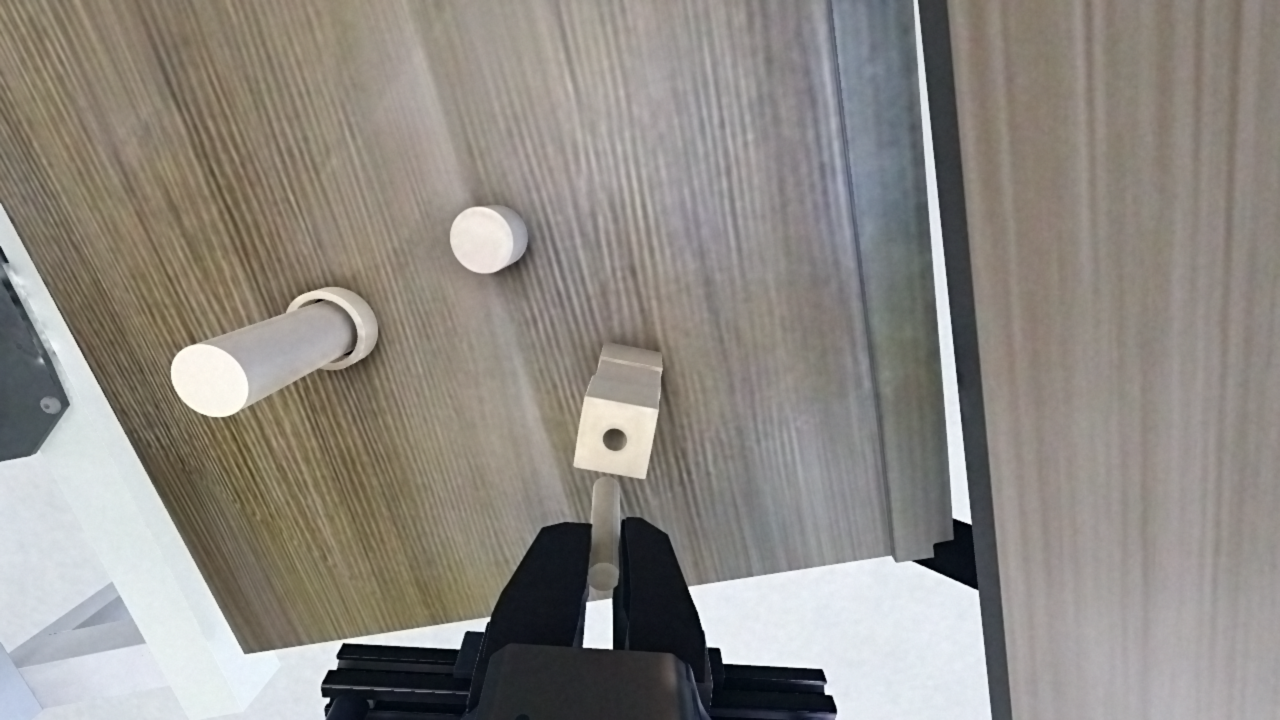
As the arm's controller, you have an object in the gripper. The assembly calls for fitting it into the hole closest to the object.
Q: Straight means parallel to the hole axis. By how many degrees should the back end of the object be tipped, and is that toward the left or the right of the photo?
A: 4°, toward the left.

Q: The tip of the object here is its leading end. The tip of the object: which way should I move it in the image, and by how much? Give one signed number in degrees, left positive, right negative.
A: -4°

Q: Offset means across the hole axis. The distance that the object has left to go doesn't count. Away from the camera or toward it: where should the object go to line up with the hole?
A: Toward it

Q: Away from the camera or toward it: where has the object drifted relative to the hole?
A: Away from it

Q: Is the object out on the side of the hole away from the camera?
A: Yes

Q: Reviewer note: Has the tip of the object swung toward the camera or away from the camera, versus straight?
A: The tip has swung 2° away from the camera.

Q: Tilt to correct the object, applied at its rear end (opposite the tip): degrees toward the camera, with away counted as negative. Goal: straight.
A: -2°

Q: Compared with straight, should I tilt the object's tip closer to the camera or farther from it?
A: Closer to the camera.
